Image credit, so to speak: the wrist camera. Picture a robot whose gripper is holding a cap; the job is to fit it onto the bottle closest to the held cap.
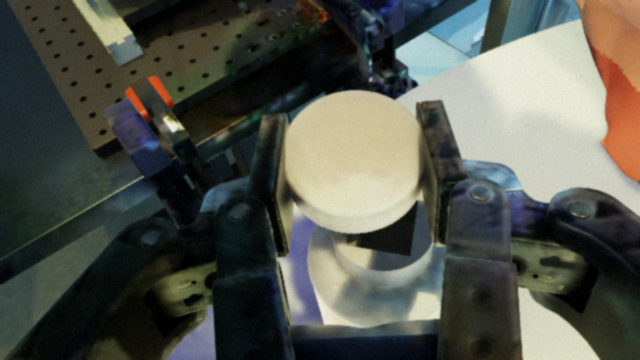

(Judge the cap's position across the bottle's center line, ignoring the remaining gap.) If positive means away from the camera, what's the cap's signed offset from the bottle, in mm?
+2.6 mm
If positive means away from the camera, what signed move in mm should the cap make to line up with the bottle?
-2.6 mm
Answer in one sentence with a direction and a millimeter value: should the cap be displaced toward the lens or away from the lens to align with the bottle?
It should be displaced 2.6 mm toward the lens.
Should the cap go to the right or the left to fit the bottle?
It should go to the right.
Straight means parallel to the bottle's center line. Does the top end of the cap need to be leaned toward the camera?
No
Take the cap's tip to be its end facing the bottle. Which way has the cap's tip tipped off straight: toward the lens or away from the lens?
Away from the lens, by 7°.
